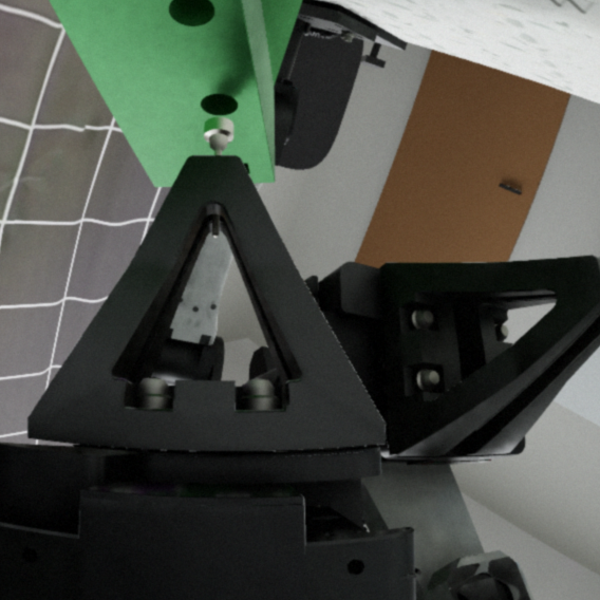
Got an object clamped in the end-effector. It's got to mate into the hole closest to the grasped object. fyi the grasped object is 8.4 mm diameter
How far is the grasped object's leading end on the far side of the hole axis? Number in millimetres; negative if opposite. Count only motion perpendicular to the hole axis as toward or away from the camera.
-1.6
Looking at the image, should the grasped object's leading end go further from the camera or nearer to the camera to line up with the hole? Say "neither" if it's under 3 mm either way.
neither
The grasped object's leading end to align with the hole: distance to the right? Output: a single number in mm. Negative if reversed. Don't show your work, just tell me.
-0.3
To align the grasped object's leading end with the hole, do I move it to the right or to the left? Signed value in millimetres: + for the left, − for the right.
0.3
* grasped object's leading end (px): (219, 125)
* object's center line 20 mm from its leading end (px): (217, 187)
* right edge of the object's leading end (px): (233, 125)
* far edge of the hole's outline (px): (218, 115)
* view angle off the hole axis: 55°
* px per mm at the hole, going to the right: 3.4
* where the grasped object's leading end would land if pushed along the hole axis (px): (220, 101)
